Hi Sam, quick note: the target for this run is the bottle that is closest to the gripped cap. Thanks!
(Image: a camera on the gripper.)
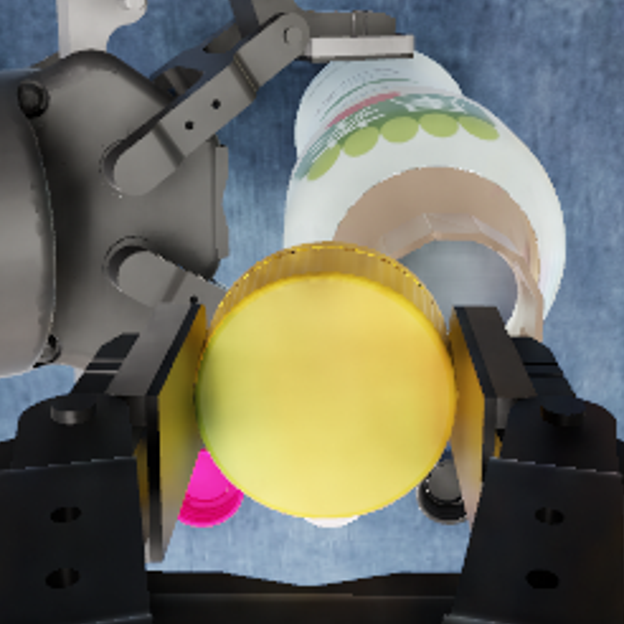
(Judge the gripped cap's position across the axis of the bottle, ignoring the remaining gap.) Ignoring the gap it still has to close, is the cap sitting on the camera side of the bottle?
Yes
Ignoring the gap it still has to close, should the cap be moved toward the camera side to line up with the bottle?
No
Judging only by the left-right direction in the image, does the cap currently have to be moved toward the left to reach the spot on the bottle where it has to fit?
No
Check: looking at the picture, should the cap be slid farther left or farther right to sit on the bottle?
Farther right
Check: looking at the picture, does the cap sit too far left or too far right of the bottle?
Too far left
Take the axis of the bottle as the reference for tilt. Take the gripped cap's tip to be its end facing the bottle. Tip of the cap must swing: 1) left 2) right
1
